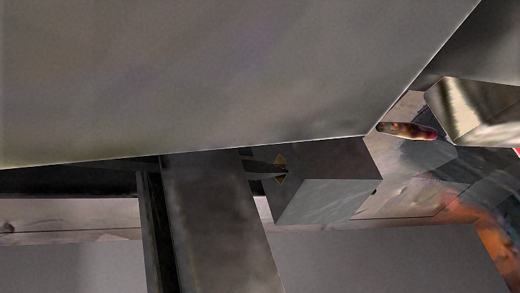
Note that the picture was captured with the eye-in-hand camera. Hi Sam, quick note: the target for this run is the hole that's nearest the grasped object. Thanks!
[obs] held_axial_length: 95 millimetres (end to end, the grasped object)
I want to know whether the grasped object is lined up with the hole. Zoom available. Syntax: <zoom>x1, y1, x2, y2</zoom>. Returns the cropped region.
<zoom>220, 110, 330, 220</zoom>
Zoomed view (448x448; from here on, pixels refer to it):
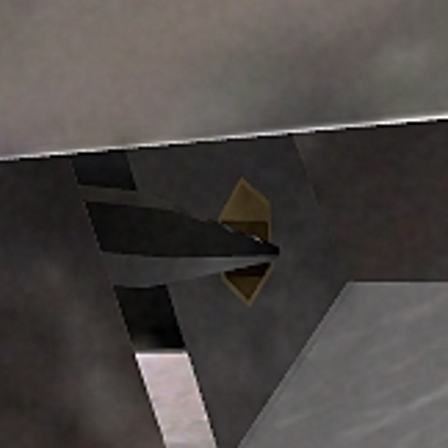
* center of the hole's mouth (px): [245, 242]
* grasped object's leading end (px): [277, 252]
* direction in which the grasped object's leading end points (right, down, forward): [0.80, 0.11, 0.59]
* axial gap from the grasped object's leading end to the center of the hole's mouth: 2 mm
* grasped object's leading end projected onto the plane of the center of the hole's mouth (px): [293, 253]
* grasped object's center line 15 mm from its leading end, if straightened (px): [115, 250]

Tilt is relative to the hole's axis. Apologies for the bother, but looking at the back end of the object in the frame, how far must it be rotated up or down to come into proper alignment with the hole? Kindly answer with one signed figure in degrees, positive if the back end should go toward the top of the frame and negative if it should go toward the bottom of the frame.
-4°

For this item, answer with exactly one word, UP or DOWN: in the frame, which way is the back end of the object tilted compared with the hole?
UP

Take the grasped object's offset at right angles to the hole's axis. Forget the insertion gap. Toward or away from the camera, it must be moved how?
Away from the camera

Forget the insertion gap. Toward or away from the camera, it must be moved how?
Away from the camera

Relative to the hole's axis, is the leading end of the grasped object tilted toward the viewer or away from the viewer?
away

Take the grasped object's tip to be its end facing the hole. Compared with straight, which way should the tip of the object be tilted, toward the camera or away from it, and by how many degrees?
Toward the camera, 12°
